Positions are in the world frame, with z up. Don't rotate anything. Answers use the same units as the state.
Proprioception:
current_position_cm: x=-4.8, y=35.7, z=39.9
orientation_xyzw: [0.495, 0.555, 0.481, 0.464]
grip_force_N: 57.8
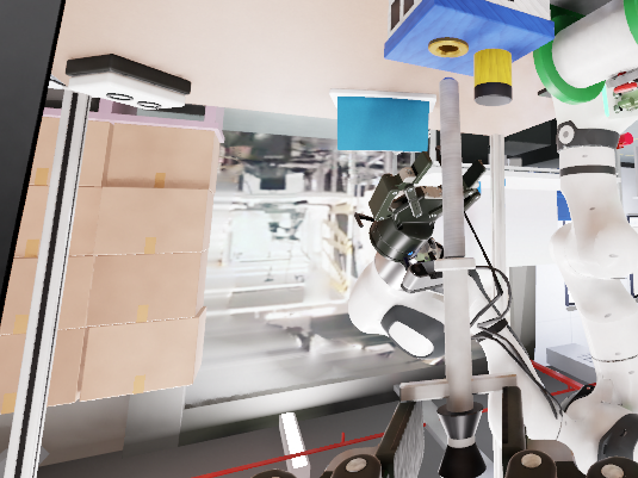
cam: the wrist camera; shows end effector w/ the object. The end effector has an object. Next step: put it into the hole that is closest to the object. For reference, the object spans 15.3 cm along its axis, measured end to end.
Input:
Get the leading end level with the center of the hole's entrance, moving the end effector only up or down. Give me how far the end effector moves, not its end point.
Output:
x=0.0, y=0.0, z=-1.3
